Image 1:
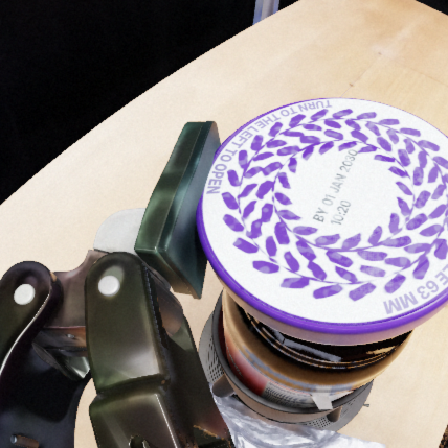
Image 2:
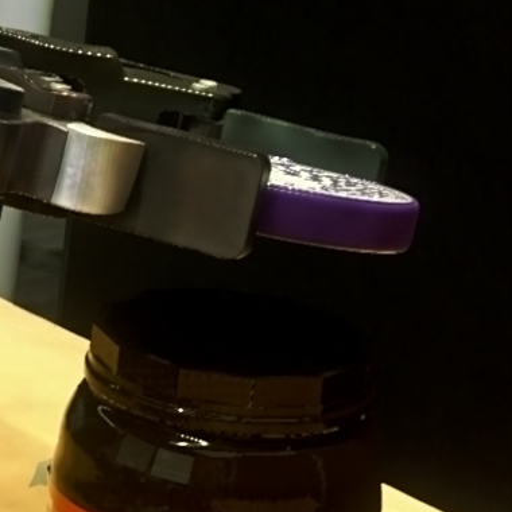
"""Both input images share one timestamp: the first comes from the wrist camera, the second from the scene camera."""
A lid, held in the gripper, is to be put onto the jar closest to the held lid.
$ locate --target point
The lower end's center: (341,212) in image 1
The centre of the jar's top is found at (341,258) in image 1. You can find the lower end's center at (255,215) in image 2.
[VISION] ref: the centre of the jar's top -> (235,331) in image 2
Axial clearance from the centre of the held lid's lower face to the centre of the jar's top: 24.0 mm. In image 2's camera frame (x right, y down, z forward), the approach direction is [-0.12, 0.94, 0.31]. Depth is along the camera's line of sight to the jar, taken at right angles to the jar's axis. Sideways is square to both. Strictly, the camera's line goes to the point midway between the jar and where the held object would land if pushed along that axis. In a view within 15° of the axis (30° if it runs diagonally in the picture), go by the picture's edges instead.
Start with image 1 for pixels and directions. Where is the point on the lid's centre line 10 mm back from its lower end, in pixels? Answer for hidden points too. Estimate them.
(344,185)
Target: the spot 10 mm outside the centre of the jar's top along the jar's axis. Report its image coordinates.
(350,241)
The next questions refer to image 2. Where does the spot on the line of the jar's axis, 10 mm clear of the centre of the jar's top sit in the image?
(240,286)
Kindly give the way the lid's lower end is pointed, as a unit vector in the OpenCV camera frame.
[-0.21, 0.97, 0.14]
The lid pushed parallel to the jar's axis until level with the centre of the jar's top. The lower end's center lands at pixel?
(243,324)
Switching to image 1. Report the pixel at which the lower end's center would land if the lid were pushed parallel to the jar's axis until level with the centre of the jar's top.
(322,257)
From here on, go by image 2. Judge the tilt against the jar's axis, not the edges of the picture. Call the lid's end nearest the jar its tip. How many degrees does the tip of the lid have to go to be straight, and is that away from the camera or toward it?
9.7°, away from the camera
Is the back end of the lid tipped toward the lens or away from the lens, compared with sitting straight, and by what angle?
Away from the lens, 9.7°
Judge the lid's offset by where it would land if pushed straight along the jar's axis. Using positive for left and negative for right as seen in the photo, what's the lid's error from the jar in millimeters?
-1 mm
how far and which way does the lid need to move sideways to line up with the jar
1 mm left
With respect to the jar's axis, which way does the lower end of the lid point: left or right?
left
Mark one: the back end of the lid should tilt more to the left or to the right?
left
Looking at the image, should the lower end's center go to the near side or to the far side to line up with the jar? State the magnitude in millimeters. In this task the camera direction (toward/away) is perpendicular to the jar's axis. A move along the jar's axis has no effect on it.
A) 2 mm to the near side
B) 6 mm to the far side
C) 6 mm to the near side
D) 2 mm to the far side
C
